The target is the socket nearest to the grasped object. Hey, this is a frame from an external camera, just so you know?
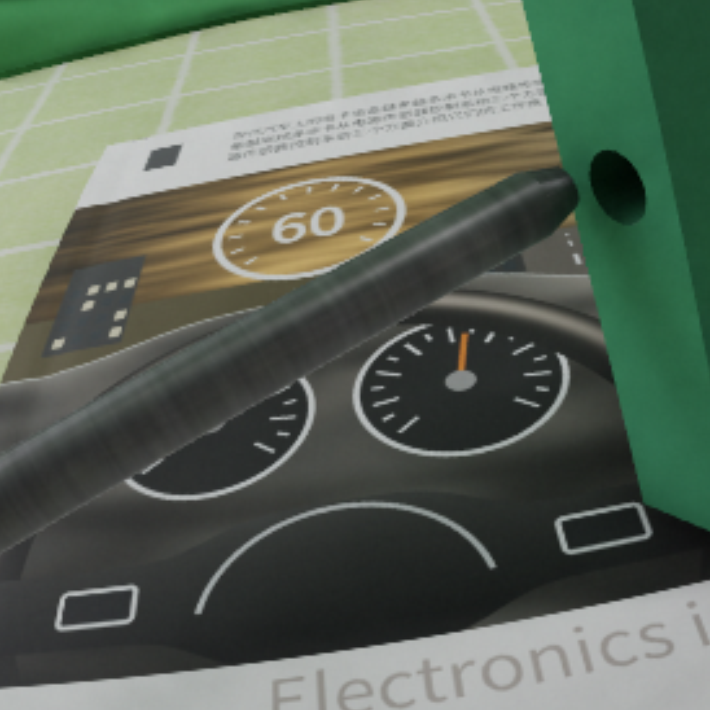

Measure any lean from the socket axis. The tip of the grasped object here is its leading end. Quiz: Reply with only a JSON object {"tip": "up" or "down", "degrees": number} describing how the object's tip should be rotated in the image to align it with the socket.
{"tip": "down", "degrees": 2.5}
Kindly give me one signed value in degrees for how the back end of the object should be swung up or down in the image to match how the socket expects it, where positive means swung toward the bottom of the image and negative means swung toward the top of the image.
-2.5°
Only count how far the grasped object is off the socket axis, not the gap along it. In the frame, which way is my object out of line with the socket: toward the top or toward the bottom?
top
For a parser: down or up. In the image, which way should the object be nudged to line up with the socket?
down
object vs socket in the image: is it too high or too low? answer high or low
high
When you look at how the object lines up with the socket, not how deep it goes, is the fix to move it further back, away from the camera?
No
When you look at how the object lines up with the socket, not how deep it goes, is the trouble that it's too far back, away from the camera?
Yes
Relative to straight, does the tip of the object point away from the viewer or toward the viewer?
toward
